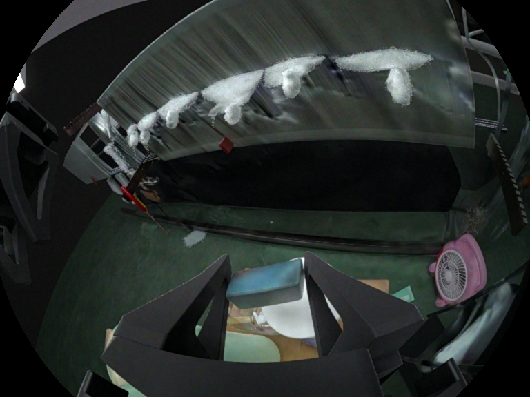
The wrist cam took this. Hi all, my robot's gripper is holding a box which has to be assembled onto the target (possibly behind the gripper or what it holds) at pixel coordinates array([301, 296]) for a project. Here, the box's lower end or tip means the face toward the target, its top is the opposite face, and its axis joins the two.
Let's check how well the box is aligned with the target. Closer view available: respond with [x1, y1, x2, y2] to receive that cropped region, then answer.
[210, 180, 410, 380]
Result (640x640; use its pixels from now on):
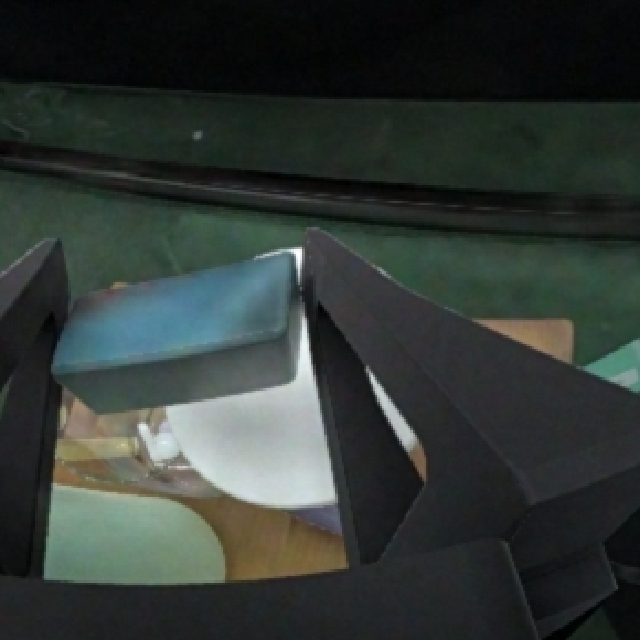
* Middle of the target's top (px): (292, 372)
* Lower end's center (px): (200, 365)
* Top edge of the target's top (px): (281, 248)
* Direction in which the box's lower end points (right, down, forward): [0.23, 0.75, 0.62]
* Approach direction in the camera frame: [0.33, 0.64, 0.69]
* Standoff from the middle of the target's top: 33 mm
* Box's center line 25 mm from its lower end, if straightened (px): (156, 333)
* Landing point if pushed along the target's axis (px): (240, 393)
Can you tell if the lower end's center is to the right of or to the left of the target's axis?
Left
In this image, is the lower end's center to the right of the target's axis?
No
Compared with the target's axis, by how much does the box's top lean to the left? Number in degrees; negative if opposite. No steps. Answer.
-6.3
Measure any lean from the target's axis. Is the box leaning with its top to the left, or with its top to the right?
Top to the right
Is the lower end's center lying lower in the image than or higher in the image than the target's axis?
Lower
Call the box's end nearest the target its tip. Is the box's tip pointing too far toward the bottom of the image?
Yes
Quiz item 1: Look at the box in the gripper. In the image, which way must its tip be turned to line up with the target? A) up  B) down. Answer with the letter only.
A
